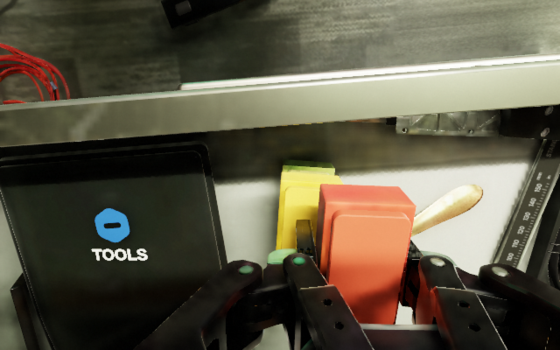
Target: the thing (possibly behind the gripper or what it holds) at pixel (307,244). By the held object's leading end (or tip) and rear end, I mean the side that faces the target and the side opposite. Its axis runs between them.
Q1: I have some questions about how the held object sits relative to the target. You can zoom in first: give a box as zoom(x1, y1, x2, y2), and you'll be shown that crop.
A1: zoom(210, 70, 460, 320)
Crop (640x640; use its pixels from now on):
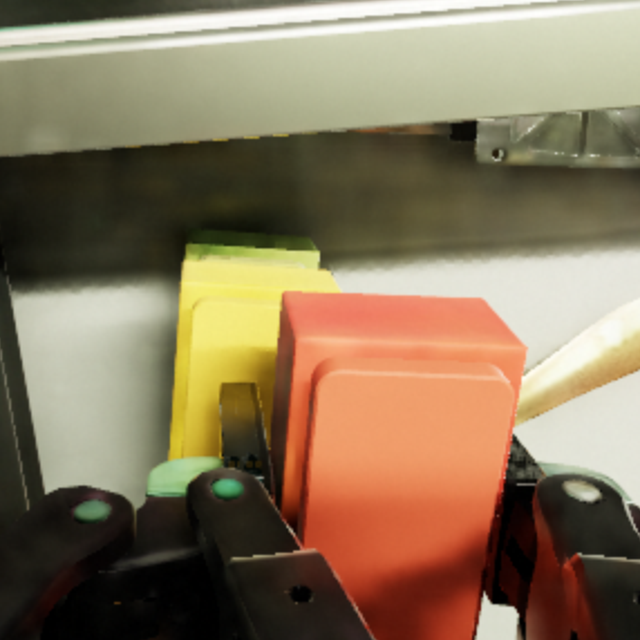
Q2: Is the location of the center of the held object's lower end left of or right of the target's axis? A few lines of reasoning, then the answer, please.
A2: Leading end at (362, 470), target at (249, 447)
Gap along the axis ≈ 25.1 mm
Pushed straight on, it lands at (340, 412)
Its miss has a component of 96.7 px right
Scale that way ≈ 5.1 px/mm
Offset = 96.7 / 5.1 = 19.0 mm
Final answer: Right
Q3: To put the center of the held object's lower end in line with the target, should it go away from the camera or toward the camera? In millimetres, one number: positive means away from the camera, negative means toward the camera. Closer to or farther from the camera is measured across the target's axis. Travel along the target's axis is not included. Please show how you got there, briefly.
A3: Leading end at (362, 470), target at (249, 447)
Gap along the axis ≈ 25.1 mm
Pushed straight on, it lands at (340, 412)
Its miss has a component of 14.9 px toward the camera
Scale that way ≈ 4.74 px/mm
Offset = 14.9 / 4.74 = 3.1 mm
Final answer: +3.1
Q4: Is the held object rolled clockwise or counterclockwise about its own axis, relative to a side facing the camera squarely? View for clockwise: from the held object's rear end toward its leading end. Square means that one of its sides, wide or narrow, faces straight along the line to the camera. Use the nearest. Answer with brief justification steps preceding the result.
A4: Across its leading end, its midline runs from (267, 466) to (457, 473)
Square to the camera, that would run from (271, 496) to (455, 442)
So it's rolled about 22° clockwise
Final answer: Clockwise
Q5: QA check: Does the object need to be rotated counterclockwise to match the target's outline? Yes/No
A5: No
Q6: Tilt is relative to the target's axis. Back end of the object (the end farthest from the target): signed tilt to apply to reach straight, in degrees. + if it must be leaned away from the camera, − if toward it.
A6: -6°
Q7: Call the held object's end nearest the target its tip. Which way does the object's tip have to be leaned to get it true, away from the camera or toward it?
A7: Away
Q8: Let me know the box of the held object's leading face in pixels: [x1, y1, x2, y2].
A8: [255, 289, 485, 627]
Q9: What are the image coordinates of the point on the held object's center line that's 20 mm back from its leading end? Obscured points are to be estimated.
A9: (386, 543)
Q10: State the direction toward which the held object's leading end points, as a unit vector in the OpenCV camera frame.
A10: [0.02, -0.33, 0.95]
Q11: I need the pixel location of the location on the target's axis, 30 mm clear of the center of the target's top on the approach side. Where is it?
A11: (257, 523)
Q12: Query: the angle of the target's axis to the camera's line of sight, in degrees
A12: 25 degrees
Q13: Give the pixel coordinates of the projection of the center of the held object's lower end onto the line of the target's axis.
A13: (256, 509)
